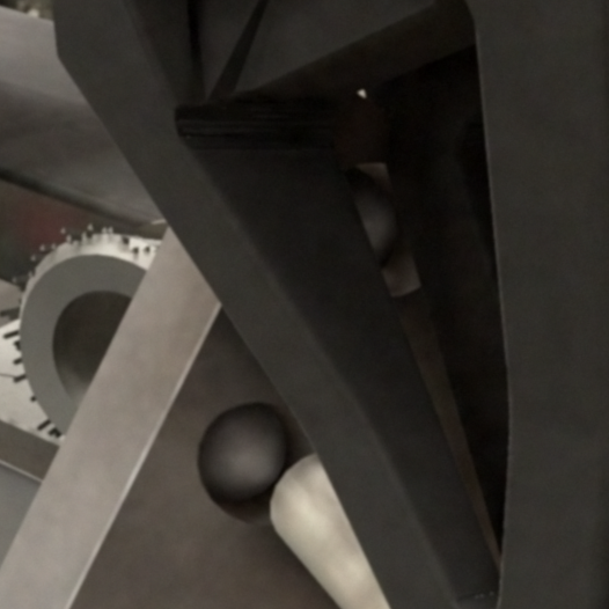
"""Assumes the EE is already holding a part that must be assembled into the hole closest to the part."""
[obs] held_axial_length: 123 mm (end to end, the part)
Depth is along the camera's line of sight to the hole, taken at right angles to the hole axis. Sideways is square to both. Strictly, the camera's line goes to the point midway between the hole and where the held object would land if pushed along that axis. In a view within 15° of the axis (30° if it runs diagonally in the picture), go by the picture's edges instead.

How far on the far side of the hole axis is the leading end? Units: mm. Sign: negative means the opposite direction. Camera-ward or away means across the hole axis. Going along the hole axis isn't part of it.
+6.6

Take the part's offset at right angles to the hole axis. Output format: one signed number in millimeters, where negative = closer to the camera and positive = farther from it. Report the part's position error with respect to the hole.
6.6

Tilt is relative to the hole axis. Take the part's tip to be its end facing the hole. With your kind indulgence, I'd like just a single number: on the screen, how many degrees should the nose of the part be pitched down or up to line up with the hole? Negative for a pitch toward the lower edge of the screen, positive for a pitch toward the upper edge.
-13°

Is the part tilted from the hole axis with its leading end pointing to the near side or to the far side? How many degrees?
near side, 20 degrees

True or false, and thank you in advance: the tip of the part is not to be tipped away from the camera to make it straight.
False
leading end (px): (323, 496)
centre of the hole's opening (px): (261, 464)
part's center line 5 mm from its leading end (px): (347, 523)
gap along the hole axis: 3.6 mm
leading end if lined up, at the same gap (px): (274, 472)
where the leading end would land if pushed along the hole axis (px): (309, 488)
